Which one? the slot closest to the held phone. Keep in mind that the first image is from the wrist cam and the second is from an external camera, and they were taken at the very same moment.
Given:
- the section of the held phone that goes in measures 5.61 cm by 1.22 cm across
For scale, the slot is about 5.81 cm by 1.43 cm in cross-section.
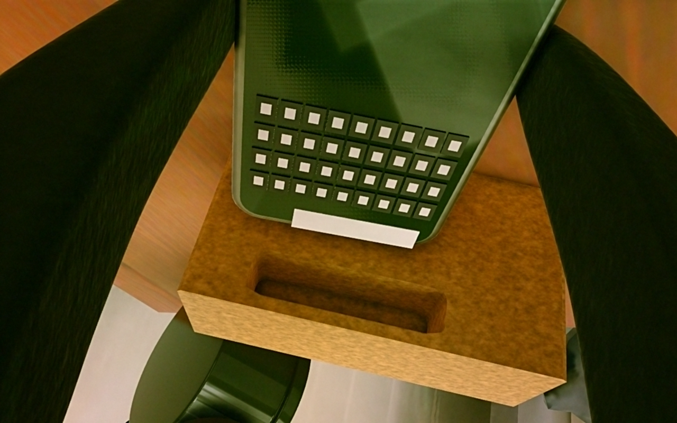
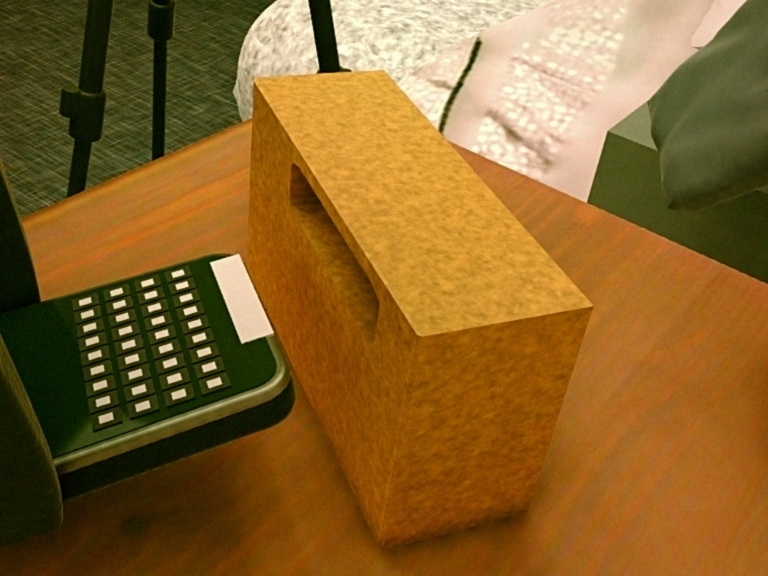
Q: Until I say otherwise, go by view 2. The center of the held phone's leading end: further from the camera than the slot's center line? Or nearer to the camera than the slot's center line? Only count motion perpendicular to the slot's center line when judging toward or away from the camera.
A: Further
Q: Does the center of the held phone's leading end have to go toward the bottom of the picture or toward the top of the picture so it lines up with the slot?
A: Up
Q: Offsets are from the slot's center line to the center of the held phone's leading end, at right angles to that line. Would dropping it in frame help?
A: No
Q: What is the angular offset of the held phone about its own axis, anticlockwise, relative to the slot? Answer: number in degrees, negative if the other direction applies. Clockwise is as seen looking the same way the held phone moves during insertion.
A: +5
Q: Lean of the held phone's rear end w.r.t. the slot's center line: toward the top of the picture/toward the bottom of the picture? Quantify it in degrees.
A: Down, 10 deg
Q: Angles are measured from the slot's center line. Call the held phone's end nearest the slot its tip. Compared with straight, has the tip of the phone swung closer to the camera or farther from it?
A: closer
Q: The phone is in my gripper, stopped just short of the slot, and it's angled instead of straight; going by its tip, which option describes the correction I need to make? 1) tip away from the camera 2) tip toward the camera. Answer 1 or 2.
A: 1
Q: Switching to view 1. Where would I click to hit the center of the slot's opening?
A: [347, 291]
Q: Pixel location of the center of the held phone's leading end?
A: [335, 221]
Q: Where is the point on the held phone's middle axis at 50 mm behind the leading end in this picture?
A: [373, 61]
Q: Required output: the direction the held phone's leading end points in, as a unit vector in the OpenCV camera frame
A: [-0.16, 0.67, 0.72]
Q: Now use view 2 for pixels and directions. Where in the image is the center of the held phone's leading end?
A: [269, 321]
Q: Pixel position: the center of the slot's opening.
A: [329, 246]
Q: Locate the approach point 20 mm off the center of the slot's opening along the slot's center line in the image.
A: [244, 257]
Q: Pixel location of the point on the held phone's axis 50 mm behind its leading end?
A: [46, 397]
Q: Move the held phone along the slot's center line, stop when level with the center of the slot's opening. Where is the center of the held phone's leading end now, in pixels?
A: [336, 310]
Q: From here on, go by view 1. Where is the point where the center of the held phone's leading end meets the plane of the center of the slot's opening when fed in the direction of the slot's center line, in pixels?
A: [330, 246]
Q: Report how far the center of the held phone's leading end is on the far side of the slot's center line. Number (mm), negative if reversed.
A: +12.4
